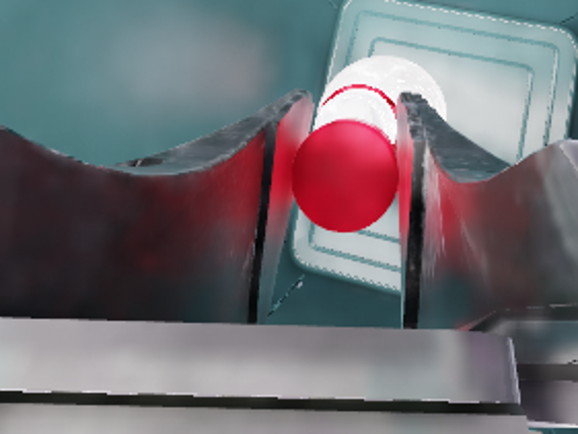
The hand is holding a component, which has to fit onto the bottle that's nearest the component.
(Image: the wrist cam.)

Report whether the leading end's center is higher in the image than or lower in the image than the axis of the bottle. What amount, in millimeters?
11.1 mm lower

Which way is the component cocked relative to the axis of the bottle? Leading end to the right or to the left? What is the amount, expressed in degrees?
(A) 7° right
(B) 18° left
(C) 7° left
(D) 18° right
C

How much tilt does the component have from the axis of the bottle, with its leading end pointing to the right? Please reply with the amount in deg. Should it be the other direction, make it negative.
-7

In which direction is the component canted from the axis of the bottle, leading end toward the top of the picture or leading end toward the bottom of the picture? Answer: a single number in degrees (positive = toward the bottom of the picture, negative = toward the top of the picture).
+1

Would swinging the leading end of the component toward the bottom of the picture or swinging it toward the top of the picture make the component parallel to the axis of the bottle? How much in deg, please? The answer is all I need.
1° up
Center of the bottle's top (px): [349, 131]
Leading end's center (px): [349, 168]
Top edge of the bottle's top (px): [350, 93]
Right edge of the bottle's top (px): [387, 131]
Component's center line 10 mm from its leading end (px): [345, 173]

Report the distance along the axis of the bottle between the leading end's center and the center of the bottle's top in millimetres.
Unclear when looking along the axis: roughly 0 to 12 mm. A look from the side would help.
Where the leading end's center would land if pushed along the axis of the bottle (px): [351, 166]
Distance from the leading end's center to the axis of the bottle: 11.1 mm
